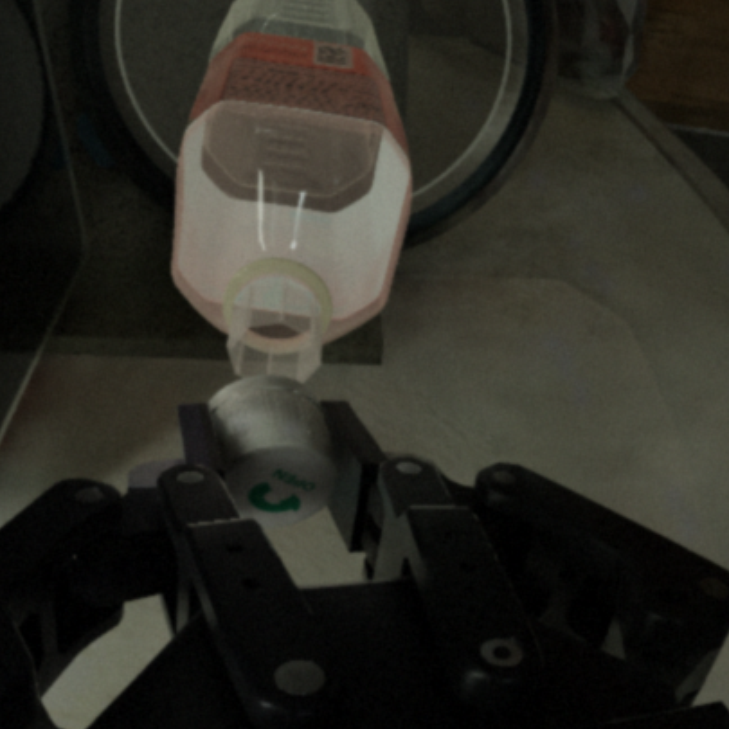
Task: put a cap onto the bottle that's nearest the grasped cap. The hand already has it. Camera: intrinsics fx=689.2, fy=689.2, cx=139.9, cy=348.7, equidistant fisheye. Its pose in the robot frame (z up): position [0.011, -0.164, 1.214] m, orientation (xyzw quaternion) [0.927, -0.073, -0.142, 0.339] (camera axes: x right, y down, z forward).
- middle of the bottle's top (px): (274, 356)
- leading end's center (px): (259, 421)
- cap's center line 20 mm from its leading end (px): (271, 481)
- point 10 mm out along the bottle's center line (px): (271, 382)
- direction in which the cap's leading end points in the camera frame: [-0.01, -0.61, 0.79]
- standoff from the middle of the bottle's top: 18 mm
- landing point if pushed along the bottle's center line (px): (265, 372)
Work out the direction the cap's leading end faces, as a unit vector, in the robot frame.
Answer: [-0.23, -0.02, -0.97]
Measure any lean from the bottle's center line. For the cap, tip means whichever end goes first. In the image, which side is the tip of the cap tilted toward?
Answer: Left
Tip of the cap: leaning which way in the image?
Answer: Left
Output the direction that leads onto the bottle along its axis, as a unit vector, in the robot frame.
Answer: [0.00, 0.00, -1.00]
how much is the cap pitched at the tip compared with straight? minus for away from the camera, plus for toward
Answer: -3.7°
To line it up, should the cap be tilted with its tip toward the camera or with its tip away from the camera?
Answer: Tilt it 3.7° with its tip toward the camera.
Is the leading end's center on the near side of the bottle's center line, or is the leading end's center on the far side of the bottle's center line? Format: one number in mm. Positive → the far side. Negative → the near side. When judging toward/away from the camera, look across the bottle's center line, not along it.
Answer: +6
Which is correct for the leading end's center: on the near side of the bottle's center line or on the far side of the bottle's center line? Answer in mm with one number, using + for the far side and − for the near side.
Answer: +6
